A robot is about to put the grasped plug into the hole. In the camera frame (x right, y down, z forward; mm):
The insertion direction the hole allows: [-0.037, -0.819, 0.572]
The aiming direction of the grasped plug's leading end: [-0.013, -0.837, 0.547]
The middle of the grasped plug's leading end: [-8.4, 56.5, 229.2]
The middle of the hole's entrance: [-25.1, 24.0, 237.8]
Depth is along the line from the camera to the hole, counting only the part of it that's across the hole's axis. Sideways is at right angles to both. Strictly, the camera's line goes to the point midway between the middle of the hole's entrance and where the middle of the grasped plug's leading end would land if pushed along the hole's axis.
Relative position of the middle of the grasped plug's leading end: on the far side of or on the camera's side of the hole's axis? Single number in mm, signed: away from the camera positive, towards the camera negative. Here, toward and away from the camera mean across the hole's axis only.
10.5

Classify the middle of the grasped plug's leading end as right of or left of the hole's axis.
Right

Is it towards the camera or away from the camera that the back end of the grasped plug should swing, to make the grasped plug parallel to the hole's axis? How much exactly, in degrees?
Towards, 2°

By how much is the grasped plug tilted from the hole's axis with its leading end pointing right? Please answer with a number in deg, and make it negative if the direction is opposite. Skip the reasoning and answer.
1
